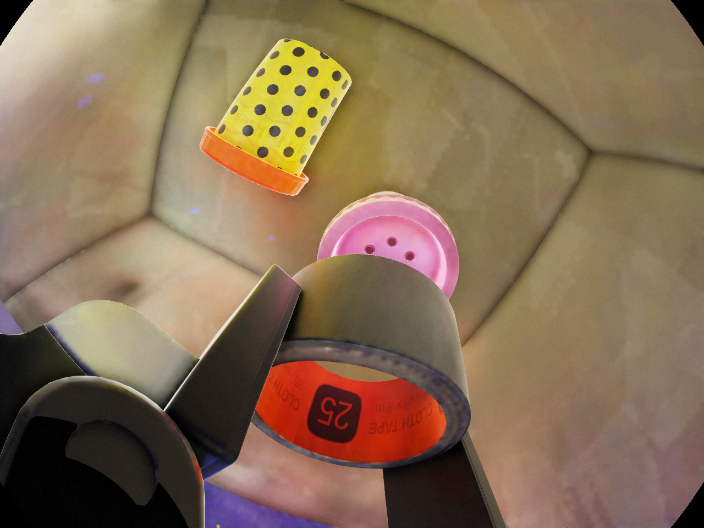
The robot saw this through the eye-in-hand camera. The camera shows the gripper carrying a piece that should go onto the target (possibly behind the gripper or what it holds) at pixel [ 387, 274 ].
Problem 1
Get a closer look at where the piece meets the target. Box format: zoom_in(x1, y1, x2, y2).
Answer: zoom_in(210, 160, 540, 490)
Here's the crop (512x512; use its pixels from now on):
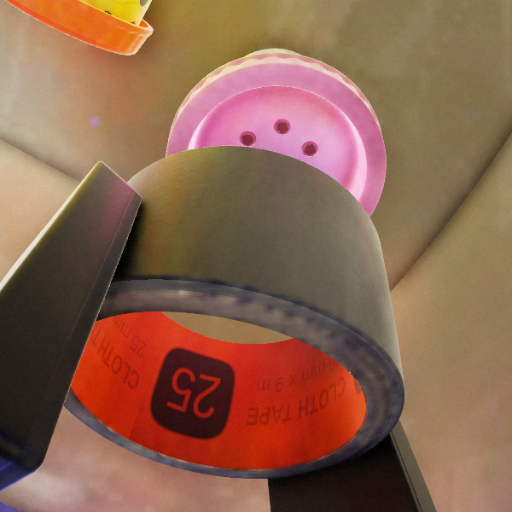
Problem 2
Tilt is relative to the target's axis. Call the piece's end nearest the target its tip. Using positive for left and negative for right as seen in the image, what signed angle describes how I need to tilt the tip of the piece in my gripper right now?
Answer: 3°
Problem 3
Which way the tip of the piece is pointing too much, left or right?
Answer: It points too much to the right.
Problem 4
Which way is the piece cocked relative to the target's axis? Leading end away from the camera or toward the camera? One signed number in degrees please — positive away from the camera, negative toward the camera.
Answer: -4
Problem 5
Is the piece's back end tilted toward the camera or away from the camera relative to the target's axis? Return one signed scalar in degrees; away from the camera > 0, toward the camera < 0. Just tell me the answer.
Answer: 4
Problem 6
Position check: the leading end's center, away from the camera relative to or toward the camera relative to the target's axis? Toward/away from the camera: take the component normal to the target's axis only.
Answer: Away
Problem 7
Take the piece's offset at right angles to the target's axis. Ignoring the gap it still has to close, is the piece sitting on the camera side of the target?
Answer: No
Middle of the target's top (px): (275,177)
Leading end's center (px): (238,271)
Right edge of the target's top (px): (386,182)
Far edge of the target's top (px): (269,267)
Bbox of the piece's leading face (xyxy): [104, 144, 381, 356]
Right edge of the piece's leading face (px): (378,282)
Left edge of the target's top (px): (163,171)
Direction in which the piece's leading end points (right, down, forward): [0.17, -0.47, 0.87]
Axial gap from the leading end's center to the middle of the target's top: 30.8 mm
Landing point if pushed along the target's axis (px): (248,183)
